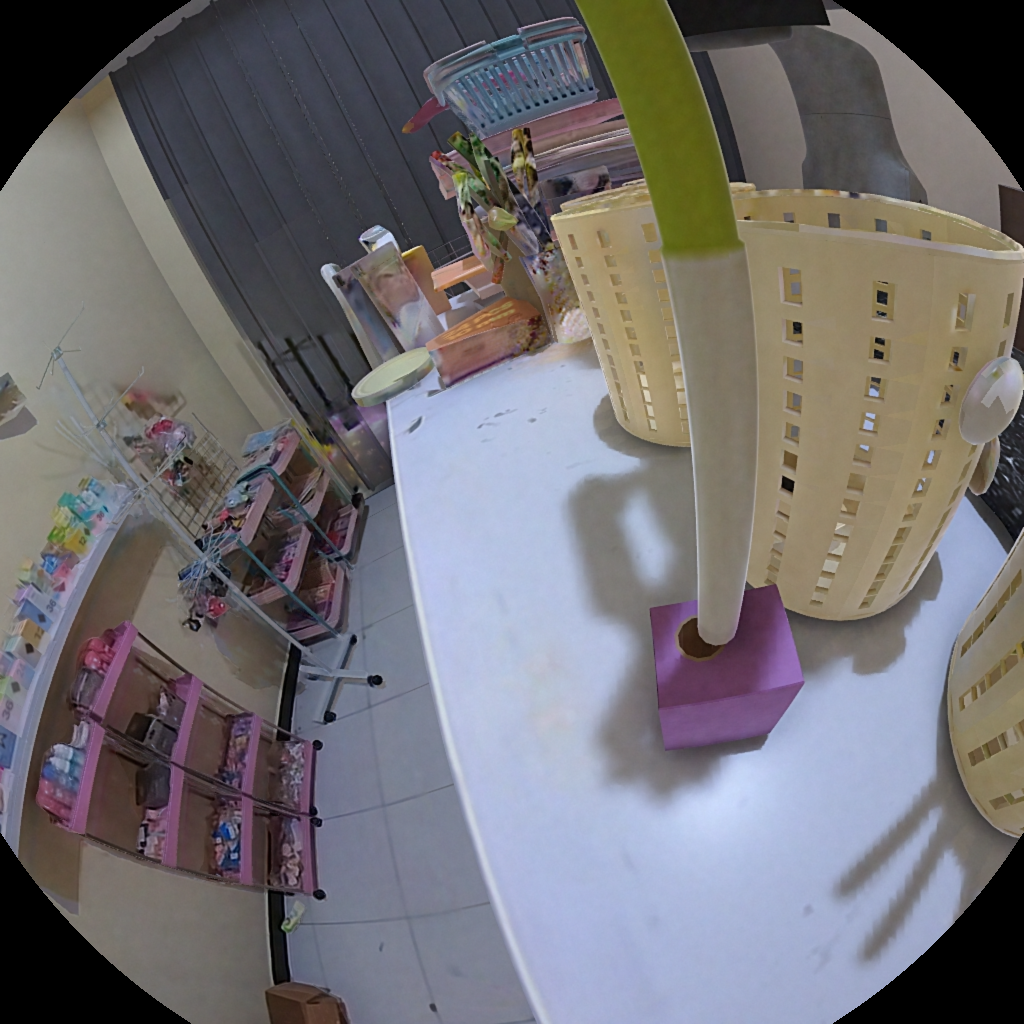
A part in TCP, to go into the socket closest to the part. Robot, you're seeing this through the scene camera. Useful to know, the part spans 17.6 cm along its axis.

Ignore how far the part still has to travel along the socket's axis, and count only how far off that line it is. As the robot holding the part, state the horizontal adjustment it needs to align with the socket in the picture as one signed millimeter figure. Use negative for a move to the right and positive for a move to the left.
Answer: +3.0 mm

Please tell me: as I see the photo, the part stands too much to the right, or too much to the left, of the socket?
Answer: Too much to the right

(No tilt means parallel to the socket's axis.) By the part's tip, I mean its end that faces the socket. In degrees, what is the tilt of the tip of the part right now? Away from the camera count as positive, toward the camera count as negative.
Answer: -1.6°

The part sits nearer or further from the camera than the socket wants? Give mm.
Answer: Nearer, 1.1 mm.

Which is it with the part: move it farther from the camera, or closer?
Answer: Move it farther from the camera, 1.1 mm.

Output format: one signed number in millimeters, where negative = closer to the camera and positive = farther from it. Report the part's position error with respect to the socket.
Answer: -1.1
